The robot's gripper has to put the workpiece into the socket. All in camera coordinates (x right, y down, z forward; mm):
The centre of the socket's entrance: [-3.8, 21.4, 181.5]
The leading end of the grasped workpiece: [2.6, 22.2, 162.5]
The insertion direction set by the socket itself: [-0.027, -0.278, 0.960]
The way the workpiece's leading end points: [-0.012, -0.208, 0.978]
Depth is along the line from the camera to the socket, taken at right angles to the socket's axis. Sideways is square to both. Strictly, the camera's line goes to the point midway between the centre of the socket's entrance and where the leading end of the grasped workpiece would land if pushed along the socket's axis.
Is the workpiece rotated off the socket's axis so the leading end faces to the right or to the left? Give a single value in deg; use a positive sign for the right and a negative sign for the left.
1

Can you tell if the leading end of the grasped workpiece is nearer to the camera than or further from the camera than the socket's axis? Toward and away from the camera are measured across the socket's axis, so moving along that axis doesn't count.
nearer

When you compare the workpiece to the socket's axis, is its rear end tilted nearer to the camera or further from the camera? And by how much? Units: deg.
nearer, 4 degrees

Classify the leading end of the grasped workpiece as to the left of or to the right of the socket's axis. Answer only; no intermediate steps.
right
